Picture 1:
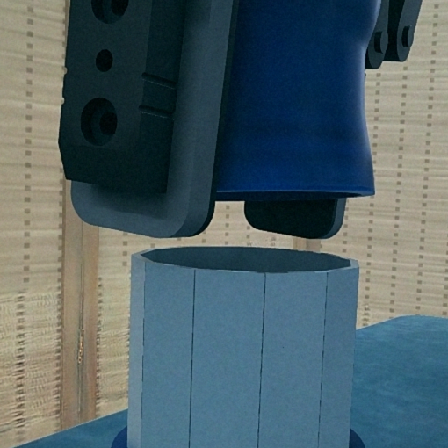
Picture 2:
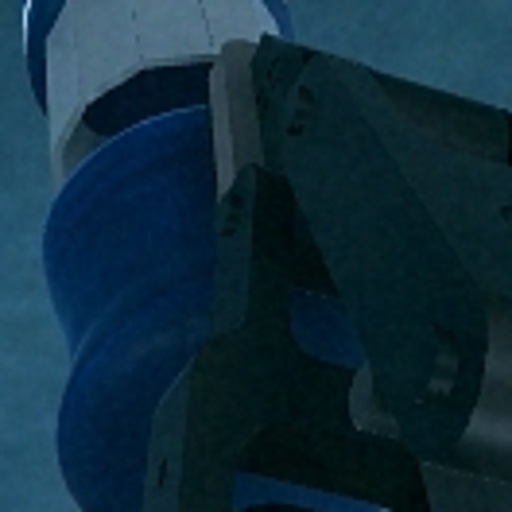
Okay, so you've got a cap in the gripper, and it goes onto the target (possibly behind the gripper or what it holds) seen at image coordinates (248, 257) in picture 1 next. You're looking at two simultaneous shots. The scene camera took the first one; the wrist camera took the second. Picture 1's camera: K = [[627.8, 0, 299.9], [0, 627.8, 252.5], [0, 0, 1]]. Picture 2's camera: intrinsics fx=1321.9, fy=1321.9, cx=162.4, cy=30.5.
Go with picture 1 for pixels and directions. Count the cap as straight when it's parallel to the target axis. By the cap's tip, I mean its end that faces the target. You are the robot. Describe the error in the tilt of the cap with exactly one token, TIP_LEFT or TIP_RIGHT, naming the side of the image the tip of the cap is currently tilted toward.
TIP_RIGHT
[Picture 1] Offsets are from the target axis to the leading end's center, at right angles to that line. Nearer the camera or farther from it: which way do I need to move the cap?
Nearer the camera.
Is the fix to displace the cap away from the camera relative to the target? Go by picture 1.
No
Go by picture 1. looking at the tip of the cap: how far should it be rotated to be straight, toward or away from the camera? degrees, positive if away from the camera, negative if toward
+3.4°
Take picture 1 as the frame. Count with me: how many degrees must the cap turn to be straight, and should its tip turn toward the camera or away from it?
3.4 degrees, away from the camera.
